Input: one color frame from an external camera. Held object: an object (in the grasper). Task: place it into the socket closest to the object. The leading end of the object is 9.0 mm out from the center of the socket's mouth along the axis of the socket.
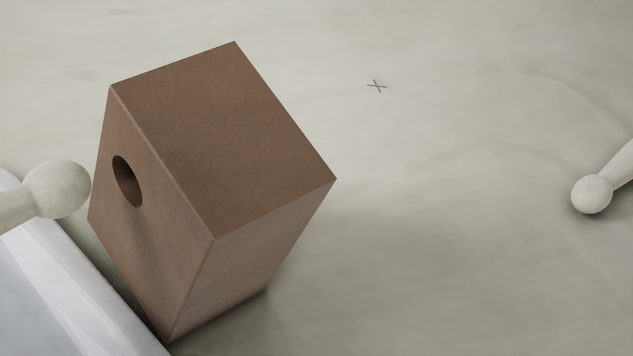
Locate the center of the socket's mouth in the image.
(127, 181)
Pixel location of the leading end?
(88, 175)
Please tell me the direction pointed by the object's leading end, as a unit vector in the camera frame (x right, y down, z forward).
[0.76, -0.38, 0.53]
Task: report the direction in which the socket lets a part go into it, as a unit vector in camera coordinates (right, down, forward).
[0.76, -0.38, 0.53]
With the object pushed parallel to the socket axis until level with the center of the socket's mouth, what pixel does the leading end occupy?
(118, 163)
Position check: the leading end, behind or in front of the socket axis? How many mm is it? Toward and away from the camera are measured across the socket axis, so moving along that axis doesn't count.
0.2 mm behind
